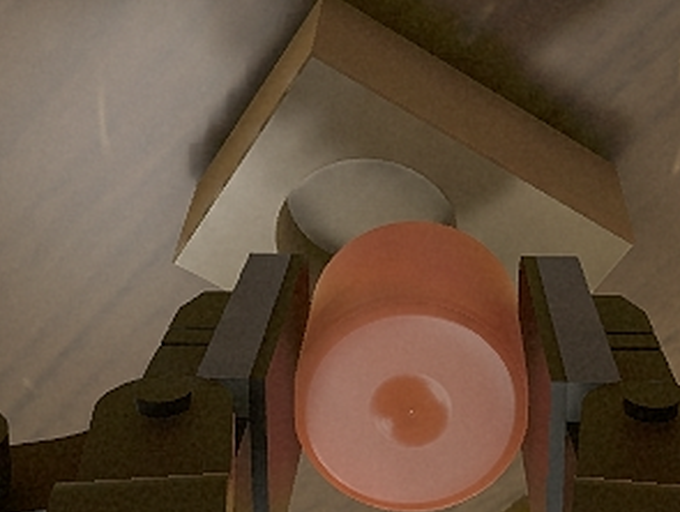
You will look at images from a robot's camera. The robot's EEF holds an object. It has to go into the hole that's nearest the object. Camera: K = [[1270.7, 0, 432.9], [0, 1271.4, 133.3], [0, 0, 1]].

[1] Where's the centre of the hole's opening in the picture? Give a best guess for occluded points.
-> [367, 239]
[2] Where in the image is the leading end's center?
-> [415, 319]
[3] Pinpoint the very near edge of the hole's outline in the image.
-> [371, 158]
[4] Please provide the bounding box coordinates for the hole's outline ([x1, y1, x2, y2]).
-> [275, 158, 458, 315]
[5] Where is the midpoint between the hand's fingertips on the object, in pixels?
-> [413, 351]
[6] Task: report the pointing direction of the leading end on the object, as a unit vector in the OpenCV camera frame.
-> [0.01, -0.27, 0.96]
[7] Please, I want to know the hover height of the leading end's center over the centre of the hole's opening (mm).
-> 30.0
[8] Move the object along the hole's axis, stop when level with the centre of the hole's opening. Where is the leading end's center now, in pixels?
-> [418, 203]
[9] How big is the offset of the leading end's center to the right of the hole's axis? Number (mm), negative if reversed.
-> +7.5
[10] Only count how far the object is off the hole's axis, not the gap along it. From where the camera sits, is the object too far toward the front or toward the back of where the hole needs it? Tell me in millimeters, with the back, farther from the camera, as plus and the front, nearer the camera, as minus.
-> -6.9 mm
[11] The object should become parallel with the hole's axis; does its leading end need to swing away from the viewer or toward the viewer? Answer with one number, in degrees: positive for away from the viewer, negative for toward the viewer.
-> -11
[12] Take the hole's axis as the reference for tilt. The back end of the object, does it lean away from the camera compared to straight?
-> No
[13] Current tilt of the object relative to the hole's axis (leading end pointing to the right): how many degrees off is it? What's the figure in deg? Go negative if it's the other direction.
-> +1
